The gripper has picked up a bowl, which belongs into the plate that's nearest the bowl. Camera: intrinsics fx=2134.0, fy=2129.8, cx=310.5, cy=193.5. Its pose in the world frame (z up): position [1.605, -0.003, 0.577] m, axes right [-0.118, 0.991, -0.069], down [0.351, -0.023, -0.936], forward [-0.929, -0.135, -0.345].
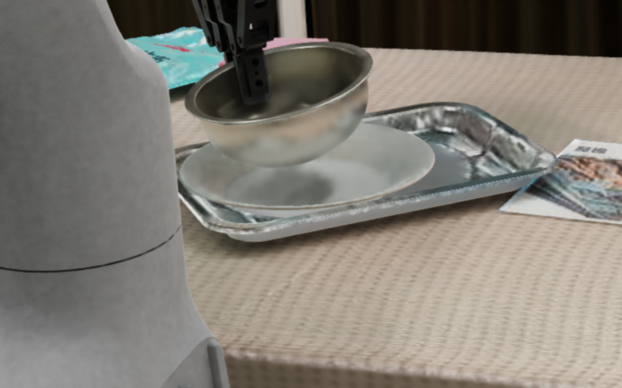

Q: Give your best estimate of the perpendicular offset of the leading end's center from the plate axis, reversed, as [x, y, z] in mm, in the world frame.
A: [1.2, 7.4, 0.0]

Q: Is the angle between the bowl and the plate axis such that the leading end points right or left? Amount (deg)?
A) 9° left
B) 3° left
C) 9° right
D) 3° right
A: C

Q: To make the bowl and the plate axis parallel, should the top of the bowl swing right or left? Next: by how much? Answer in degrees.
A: 9° right

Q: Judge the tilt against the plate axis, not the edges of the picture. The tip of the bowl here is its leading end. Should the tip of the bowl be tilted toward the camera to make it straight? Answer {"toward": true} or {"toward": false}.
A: {"toward": true}

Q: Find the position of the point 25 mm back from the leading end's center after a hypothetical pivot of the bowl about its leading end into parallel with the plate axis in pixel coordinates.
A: [292, 114]

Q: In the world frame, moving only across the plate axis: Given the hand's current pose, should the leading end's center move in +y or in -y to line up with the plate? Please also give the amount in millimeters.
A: 7 mm +y

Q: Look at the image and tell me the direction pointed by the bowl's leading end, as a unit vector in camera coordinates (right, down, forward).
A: [0.22, 0.89, 0.41]

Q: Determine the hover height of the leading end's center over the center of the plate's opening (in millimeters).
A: 10

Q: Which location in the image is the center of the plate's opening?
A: [305, 161]

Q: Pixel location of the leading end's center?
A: [294, 147]

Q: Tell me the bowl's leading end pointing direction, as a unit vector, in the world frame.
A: [-0.10, 0.14, -0.99]

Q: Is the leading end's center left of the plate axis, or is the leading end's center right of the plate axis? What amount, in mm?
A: 7 mm left

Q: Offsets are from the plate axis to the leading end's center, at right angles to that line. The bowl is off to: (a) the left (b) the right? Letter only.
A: a

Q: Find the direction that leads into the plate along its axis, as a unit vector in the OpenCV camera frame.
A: [0.07, 0.94, 0.34]

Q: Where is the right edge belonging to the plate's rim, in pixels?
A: [428, 152]
